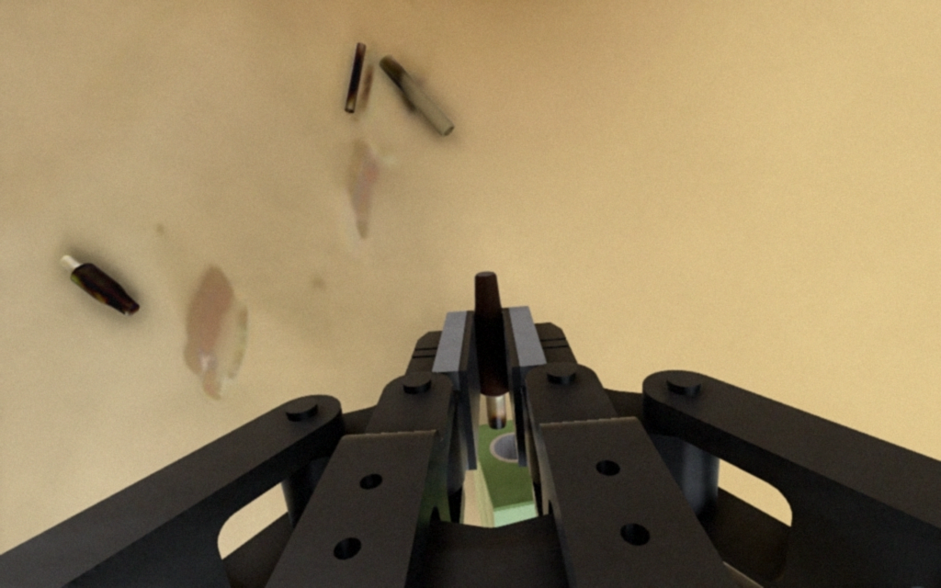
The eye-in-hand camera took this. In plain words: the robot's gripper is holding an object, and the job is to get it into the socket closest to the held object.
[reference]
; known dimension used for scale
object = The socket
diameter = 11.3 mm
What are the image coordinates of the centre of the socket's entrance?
(514, 446)

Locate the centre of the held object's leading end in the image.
(497, 424)

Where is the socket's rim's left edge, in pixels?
(493, 447)

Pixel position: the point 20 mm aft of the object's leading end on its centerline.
(492, 358)

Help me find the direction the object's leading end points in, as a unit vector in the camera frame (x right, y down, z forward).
[0.09, 0.95, 0.30]

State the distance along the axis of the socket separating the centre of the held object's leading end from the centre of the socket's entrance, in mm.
6 mm

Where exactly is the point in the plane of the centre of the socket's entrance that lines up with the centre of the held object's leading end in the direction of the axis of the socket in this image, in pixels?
(499, 443)

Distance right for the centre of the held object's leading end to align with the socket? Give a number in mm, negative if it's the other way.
+4

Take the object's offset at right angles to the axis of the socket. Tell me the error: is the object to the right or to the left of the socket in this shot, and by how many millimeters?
To the left, 4 millimeters

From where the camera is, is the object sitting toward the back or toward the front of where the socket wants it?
back

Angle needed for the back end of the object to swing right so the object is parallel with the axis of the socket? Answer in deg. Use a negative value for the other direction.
0

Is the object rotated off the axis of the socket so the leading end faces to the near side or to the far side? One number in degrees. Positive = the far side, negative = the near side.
0
